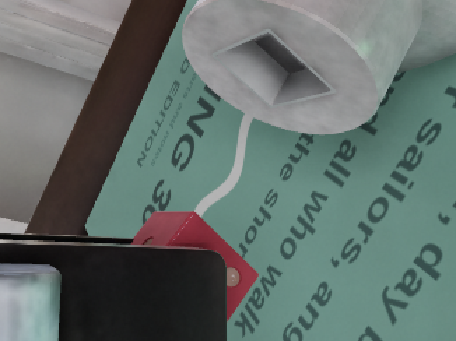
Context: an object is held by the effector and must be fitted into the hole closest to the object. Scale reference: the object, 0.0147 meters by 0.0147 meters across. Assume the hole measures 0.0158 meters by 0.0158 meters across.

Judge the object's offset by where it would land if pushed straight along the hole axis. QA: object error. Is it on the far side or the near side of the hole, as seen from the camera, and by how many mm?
Far side, 1.8 mm

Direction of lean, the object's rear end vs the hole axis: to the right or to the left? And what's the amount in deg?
5° left

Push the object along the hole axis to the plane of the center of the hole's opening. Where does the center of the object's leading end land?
[292, 89]

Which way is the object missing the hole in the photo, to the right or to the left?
It's missing it to the right.

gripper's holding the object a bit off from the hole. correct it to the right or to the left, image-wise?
to the left

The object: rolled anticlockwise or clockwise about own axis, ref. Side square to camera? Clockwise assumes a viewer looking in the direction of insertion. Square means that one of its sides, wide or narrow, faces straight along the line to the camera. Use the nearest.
clockwise

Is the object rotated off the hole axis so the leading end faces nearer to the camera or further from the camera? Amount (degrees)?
1° further

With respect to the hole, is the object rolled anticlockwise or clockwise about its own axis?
anticlockwise

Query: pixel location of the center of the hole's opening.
[269, 72]

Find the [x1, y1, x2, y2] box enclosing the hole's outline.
[215, 31, 332, 105]

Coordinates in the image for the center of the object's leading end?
[203, 240]

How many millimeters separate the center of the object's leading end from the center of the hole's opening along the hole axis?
34.1 mm
